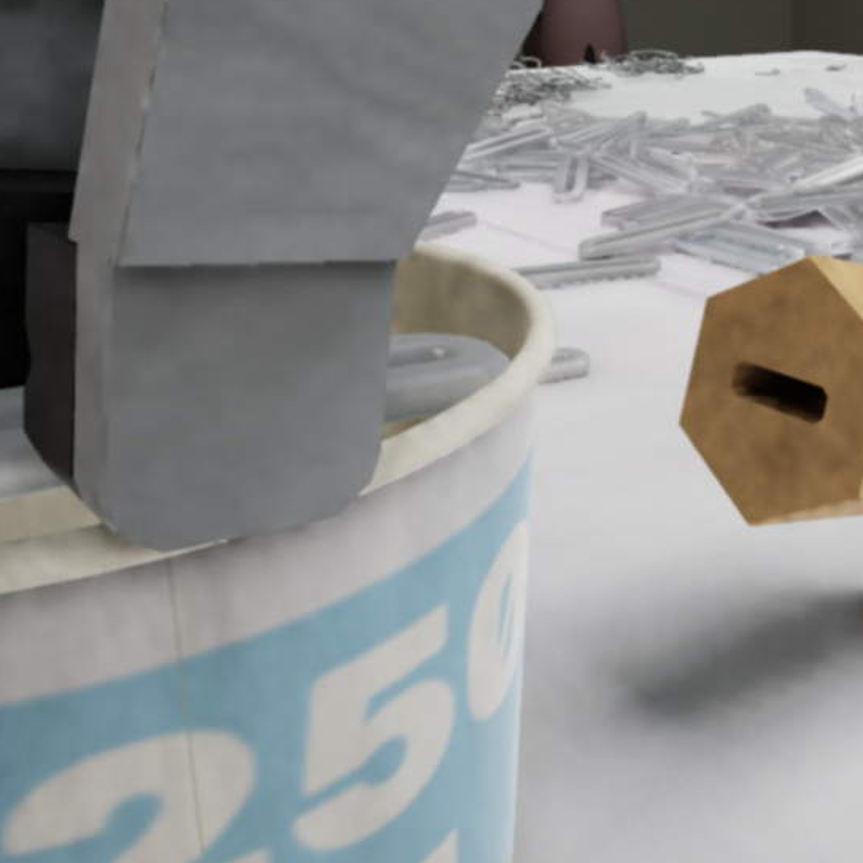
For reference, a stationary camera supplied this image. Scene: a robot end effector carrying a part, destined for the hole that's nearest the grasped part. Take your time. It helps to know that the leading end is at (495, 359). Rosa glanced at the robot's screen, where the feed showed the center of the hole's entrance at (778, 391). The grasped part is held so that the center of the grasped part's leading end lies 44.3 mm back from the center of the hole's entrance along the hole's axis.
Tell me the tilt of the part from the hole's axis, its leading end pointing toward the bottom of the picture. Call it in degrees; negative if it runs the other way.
-11
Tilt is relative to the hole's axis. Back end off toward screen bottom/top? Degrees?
Toward screen bottom, 11°
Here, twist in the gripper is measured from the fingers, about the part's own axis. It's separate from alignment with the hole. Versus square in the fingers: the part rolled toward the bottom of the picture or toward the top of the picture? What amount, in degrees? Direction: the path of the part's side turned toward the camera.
0°
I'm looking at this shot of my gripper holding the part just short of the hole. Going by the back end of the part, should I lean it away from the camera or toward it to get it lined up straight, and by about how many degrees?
Toward the camera, 4°
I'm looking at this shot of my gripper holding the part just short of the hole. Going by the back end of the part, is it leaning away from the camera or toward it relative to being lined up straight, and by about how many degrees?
Away from the camera, 4°
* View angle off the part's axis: 56°
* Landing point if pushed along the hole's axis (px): (781, 375)
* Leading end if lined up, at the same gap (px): (491, 380)
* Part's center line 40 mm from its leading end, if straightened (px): (32, 333)
